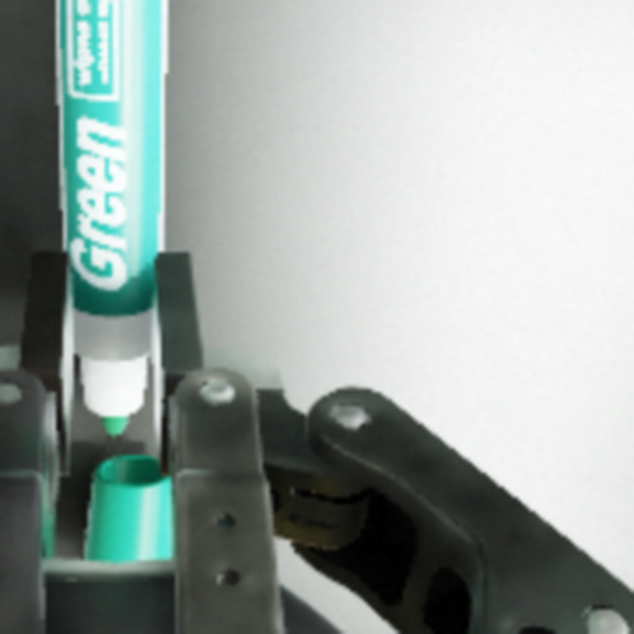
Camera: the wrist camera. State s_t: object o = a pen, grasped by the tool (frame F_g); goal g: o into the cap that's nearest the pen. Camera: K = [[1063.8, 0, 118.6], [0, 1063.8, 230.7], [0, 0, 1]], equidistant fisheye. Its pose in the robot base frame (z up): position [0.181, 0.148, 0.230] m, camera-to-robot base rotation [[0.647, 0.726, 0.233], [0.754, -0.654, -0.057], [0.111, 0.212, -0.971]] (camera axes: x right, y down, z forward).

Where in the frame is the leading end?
(114, 431)
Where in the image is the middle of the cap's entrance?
(134, 470)
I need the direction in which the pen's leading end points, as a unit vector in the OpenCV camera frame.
[0.01, 0.91, 0.41]
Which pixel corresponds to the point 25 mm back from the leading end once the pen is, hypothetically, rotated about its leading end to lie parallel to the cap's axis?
(114, 310)
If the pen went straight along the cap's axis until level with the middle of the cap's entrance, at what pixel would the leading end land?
(114, 478)
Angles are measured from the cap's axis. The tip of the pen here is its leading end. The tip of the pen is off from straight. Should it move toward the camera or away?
toward
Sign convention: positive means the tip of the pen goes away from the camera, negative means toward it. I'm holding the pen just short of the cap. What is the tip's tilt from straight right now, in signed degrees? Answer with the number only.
12
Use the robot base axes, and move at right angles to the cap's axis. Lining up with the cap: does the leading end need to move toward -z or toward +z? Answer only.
-z
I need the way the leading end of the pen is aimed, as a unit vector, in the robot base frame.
[0.76, -0.62, -0.20]
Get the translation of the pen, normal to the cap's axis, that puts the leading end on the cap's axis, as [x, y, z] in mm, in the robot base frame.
[2.9, 3.3, -3.0]
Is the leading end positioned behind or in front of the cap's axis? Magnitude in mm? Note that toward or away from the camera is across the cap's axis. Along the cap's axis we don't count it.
3.5 mm in front
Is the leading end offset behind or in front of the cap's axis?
In front
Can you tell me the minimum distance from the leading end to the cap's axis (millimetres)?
5.3
